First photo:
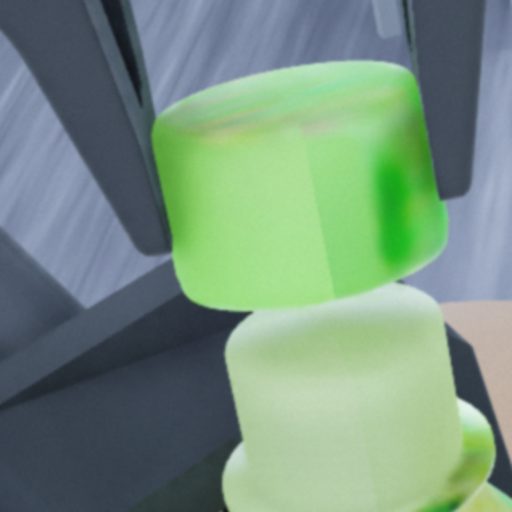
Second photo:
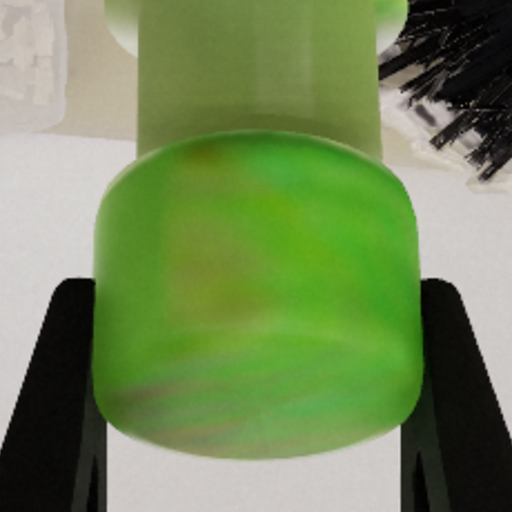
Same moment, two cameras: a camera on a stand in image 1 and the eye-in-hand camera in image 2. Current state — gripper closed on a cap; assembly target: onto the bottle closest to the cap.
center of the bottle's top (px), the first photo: (333, 333)
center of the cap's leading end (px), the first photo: (315, 260)
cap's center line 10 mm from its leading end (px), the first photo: (298, 174)
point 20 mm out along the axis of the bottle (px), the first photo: (300, 171)
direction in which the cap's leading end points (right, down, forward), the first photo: [0.16, 0.94, 0.30]
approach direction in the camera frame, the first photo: [0.14, 0.88, 0.46]
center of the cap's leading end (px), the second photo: (256, 220)
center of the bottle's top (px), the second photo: (260, 166)
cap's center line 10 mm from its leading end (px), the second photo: (257, 314)
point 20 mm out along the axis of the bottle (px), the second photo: (262, 361)
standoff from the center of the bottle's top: 7.3 mm
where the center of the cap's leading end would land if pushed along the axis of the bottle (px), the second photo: (256, 150)
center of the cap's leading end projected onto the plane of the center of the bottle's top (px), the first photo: (327, 318)

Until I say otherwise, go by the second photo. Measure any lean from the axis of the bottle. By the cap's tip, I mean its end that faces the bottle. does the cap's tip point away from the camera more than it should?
yes

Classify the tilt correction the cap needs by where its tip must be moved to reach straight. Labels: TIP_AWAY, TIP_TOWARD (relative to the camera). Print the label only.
TIP_TOWARD

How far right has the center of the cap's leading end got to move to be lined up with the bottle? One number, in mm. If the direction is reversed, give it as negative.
0.4

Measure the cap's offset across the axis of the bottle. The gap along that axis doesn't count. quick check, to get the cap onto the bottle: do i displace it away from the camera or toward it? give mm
away from the camera, 3.7 mm

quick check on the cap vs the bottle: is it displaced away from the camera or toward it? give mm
toward the camera, 3.7 mm

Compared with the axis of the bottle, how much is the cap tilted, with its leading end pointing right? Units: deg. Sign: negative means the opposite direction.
0
